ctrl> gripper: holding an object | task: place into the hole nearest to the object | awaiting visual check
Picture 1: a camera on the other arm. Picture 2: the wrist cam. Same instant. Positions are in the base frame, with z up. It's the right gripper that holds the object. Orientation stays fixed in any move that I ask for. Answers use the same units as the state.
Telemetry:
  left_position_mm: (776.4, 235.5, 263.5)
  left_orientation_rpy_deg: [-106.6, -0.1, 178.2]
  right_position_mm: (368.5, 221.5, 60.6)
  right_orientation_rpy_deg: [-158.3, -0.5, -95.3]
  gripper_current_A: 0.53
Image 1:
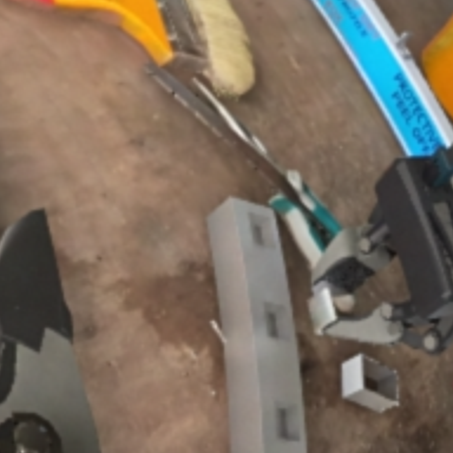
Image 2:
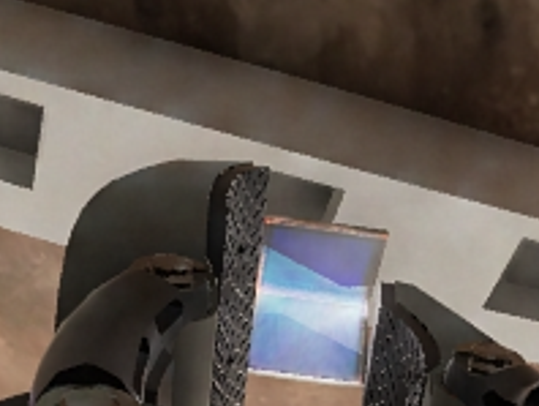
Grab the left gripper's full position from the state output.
(776.4, 235.5, 263.5)
